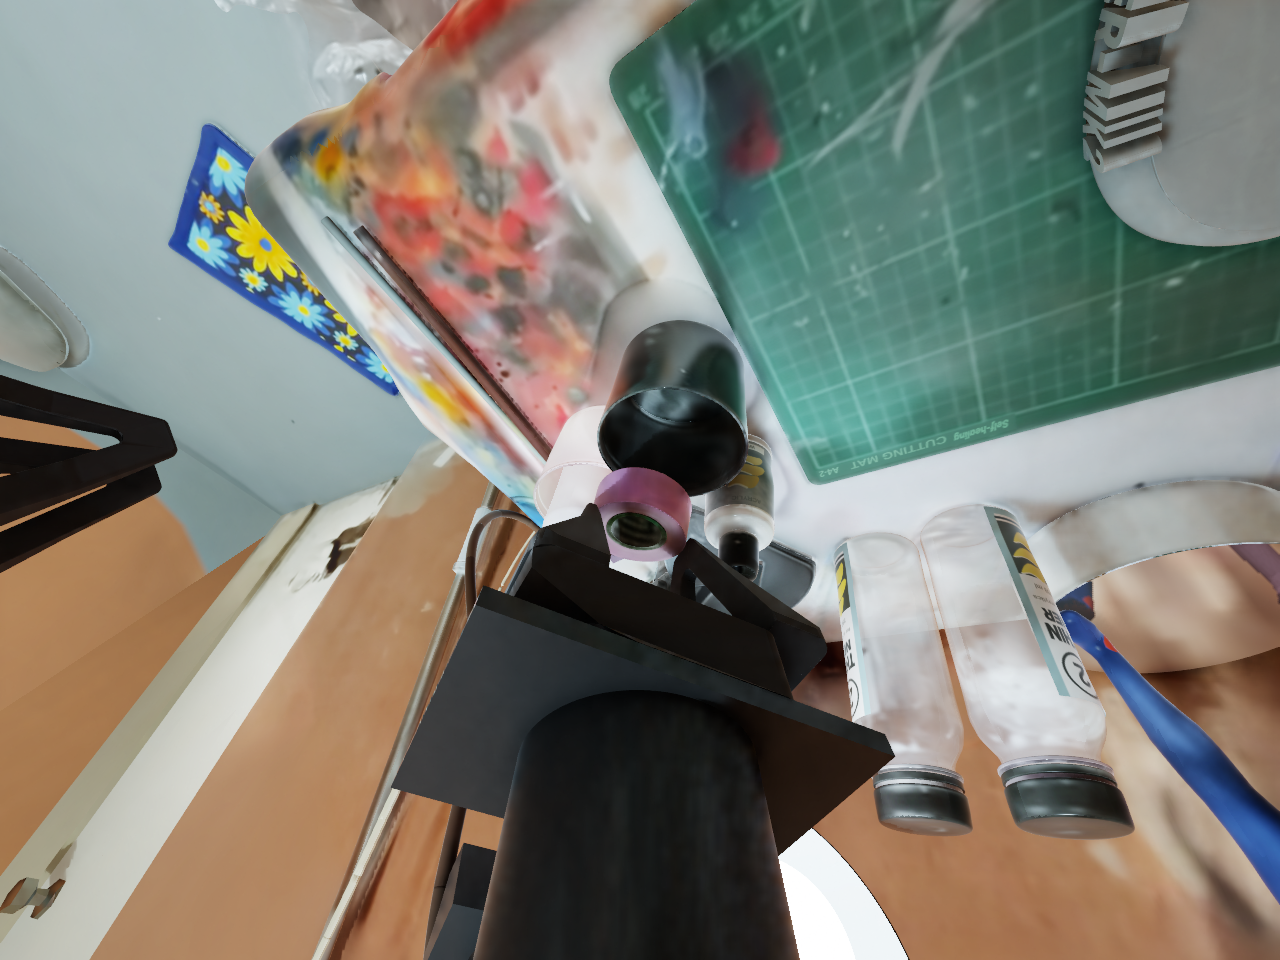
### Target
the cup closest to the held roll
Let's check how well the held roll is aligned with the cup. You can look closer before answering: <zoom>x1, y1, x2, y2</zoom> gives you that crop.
<zoom>490, 330, 790, 630</zoom>
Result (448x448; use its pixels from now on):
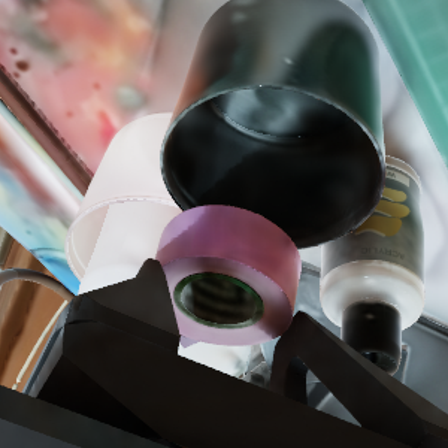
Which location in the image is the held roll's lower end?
[229, 254]
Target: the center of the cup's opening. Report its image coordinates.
[270, 176]
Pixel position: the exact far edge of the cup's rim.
[257, 246]
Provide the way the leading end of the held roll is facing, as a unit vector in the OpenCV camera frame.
[0.17, -0.74, 0.66]
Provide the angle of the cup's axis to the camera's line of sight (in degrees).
44 deg
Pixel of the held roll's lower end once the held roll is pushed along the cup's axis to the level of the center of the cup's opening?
[237, 214]
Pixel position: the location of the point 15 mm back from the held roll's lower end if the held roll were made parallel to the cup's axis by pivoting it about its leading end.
[222, 295]
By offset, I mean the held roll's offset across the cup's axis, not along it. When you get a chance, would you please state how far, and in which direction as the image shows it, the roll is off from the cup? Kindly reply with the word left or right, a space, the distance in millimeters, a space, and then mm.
left 8.0 mm
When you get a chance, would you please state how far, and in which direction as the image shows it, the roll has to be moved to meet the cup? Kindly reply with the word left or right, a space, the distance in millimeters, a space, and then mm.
right 8.0 mm
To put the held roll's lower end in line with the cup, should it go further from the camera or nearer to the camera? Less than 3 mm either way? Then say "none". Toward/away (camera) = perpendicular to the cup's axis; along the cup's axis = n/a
Nearer
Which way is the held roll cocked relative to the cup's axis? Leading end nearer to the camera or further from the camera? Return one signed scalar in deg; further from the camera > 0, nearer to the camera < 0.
-1
